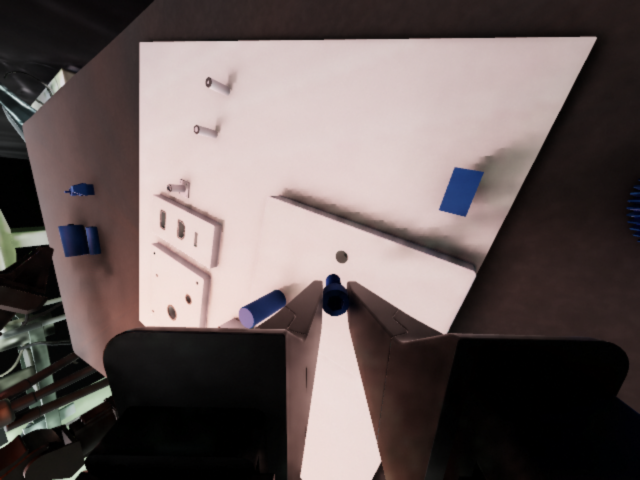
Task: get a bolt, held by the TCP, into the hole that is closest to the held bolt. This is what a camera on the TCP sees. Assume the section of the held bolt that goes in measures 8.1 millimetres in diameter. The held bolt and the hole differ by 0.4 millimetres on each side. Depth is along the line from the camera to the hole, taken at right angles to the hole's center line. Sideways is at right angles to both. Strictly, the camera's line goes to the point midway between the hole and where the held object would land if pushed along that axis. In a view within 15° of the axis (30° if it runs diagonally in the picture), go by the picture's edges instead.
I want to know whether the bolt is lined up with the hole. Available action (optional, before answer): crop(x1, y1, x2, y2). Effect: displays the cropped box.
crop(270, 200, 400, 330)
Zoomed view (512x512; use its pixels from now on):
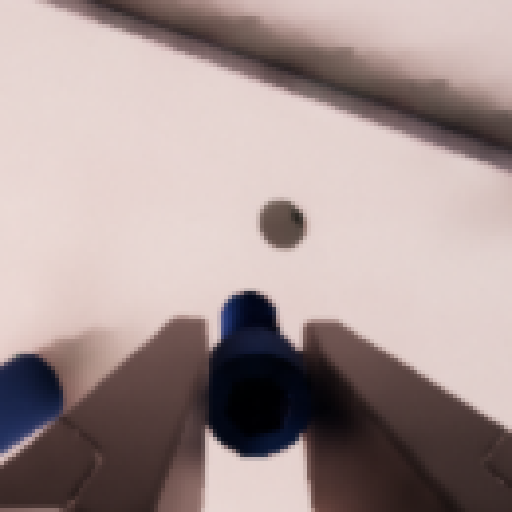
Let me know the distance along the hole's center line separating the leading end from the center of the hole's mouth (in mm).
31.7 mm
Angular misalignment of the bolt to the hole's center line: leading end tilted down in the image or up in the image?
Up
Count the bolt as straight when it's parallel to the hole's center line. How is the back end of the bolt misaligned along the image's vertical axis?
Tilted down
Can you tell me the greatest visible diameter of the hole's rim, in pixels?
51 px
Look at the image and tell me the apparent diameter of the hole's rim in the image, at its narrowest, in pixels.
45 px
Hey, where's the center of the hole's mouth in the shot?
[282, 224]
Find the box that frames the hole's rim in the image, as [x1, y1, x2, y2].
[259, 199, 305, 249]
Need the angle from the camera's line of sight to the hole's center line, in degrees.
27.4°
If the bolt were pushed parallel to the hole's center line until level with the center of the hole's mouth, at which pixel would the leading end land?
[328, 260]
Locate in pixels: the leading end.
[248, 316]
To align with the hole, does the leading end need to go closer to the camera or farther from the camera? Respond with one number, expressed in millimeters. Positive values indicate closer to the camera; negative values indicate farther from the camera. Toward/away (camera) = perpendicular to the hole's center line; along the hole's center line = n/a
-4.0
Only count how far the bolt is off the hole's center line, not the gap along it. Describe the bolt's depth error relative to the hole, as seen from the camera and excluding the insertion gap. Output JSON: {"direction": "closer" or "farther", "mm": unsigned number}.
{"direction": "closer", "mm": 4.0}
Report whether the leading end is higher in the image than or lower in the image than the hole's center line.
Lower
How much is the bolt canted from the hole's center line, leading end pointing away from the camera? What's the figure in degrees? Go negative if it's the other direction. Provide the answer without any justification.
23.3
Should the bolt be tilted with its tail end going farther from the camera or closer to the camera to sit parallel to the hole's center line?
Farther
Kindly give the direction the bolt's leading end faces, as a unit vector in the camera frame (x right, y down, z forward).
[0.02, -0.18, 0.98]
